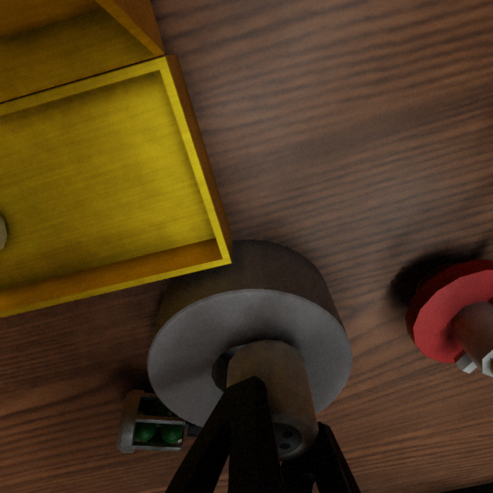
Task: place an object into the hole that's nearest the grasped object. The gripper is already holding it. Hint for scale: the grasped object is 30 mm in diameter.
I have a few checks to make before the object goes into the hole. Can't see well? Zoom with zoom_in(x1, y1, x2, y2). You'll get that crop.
zoom_in(200, 270, 400, 470)
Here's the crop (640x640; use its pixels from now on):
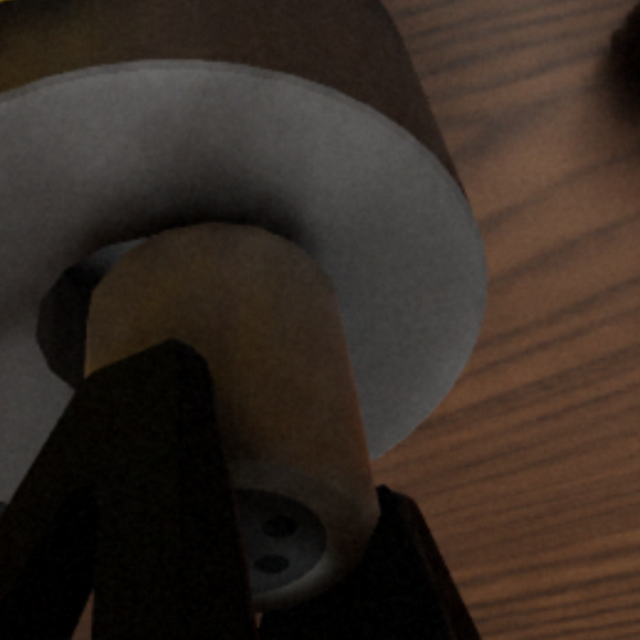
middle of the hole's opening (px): (161, 328)
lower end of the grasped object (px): (212, 302)
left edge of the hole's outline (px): (35, 339)
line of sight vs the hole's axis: 49°
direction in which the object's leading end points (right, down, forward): [-0.02, -0.52, 0.85]
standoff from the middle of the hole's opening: 3.5 mm
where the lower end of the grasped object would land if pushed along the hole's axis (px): (209, 280)

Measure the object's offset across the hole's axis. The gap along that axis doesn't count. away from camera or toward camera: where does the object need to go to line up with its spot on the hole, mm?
away from camera, 7.9 mm

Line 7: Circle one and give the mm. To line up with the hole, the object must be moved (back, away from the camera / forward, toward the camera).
Back, away from the camera, 7.9 mm

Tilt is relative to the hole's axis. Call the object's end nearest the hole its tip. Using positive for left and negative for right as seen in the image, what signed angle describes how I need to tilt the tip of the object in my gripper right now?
2°

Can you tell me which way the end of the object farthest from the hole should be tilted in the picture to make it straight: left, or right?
Right

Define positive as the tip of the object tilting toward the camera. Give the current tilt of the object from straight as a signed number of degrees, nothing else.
2

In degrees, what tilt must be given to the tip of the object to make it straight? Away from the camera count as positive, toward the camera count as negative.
+2°
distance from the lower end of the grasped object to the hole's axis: 10.3 mm
